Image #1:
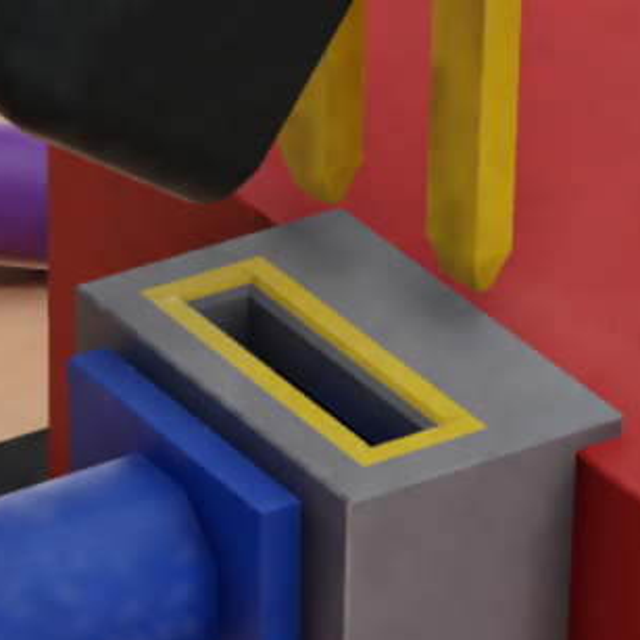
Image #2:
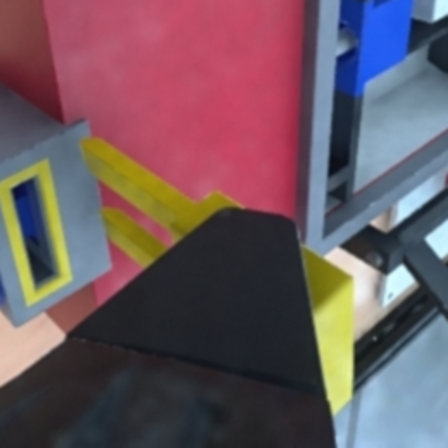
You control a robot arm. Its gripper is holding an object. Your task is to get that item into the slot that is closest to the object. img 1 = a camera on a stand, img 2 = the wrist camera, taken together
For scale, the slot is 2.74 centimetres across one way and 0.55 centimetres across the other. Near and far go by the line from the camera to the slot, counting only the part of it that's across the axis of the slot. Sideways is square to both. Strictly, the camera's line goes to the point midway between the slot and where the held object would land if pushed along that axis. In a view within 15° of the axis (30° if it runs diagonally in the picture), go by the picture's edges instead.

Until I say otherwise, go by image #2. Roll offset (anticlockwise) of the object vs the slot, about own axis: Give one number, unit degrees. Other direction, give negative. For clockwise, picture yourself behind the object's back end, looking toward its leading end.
7

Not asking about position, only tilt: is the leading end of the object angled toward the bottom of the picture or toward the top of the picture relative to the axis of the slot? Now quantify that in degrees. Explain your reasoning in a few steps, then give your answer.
Leading end at (93, 182)
50 mm back along its center line: (275, 320)
If it were straight, that would be at (276, 319)
The difference has a component of 1.8 px toward the bottom of the picture
At about 6.37 px/mm, that's 1.8 / 6.37 = 0.3 mm
Its back end leans asin(0.3 / 50) = 0° that way
So: 0°

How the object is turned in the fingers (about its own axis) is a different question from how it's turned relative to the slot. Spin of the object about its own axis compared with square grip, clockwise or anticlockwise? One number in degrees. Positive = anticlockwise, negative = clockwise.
5
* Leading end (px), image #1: (392, 238)
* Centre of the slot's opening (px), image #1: (310, 358)
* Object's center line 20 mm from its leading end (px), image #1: (398, 22)
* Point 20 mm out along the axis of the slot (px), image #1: (314, 141)
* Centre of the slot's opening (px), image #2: (37, 236)
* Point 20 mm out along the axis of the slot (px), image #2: (91, 287)
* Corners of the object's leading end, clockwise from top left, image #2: (75, 140), (85, 134), (110, 220), (101, 227)
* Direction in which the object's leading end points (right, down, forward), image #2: [-0.60, -0.39, 0.70]
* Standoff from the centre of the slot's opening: 3.4 mm
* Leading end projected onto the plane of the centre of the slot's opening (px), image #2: (84, 175)
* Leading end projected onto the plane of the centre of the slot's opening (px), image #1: (391, 274)
